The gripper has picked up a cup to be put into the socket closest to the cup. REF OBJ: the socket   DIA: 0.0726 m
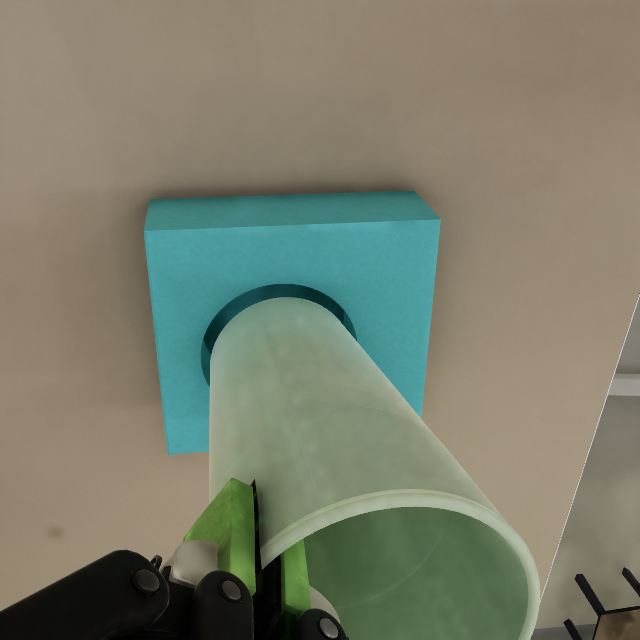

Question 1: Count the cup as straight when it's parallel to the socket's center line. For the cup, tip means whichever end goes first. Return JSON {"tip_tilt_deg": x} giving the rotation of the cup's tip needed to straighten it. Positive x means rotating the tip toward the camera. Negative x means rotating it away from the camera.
{"tip_tilt_deg": 3.3}
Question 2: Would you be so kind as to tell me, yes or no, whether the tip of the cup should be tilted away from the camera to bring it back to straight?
No
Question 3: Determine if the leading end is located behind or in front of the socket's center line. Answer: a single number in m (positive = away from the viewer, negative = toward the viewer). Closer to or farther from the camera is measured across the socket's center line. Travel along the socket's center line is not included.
0.0007
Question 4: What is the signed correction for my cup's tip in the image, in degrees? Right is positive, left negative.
3.7°
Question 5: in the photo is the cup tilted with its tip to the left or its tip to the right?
left
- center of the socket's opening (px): (280, 355)
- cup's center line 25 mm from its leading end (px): (291, 388)
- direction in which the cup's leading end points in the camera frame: [-0.21, -0.39, 0.90]
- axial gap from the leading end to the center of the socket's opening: 0.0046 m
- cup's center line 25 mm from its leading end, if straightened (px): (288, 391)
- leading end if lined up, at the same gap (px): (281, 360)
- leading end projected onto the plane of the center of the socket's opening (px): (280, 356)
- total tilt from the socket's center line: 4.9°
